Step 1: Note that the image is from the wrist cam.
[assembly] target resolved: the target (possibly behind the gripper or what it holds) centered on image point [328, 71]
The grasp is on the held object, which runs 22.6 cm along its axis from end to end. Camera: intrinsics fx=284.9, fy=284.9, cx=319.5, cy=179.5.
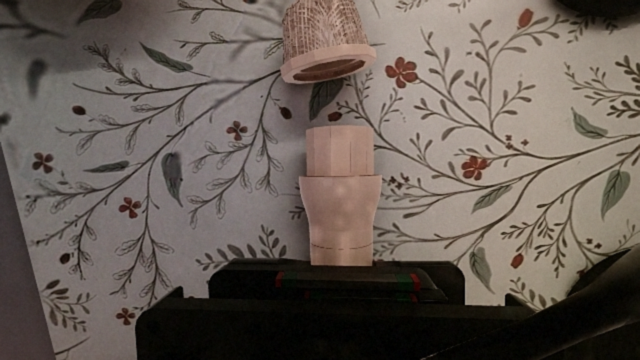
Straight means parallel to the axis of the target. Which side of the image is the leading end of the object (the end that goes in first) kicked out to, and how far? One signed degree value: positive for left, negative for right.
-9°

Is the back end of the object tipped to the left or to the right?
left

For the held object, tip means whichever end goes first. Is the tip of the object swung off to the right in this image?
Yes.

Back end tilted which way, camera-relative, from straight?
Toward the camera.
